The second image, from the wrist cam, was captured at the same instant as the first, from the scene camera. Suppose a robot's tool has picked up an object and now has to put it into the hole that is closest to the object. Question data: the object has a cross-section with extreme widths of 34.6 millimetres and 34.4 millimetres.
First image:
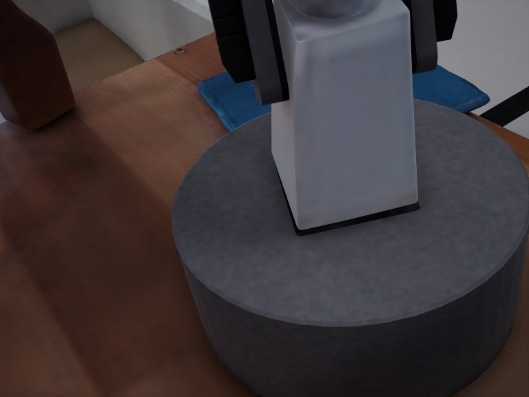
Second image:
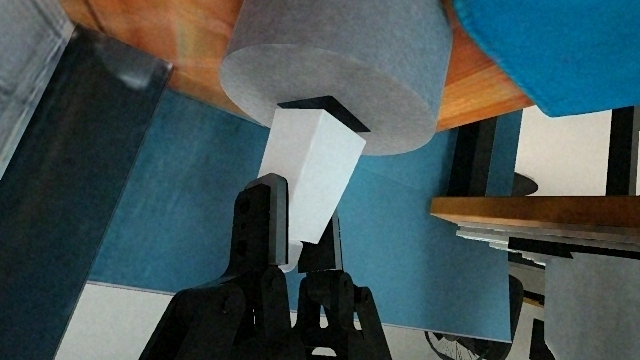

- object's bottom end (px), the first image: (340, 176)
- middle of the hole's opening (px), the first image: (343, 185)
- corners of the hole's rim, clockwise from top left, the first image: (274, 164), (383, 140), (422, 209), (296, 237)
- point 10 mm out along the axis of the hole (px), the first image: (340, 158)
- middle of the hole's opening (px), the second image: (324, 117)
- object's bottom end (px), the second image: (321, 124)
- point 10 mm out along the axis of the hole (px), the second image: (319, 136)
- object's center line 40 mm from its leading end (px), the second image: (293, 201)
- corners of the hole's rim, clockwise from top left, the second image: (275, 103), (331, 95), (372, 131), (319, 134)
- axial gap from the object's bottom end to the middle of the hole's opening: 4 mm
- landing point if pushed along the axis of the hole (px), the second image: (323, 117)
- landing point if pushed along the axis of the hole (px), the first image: (341, 185)

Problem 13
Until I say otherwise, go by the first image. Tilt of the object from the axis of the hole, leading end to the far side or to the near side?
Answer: far side

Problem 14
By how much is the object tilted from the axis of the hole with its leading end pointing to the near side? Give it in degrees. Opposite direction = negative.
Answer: -7

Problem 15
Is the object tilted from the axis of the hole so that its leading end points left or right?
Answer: left

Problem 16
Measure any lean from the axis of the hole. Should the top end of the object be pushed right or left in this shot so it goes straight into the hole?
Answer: Left.

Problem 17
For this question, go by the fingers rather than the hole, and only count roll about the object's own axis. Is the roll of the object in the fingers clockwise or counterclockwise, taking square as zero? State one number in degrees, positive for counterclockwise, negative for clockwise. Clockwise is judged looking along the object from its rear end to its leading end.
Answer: 2

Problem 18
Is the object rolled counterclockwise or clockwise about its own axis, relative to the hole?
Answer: counterclockwise

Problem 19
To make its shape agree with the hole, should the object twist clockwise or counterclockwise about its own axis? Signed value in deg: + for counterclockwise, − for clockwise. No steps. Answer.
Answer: -2
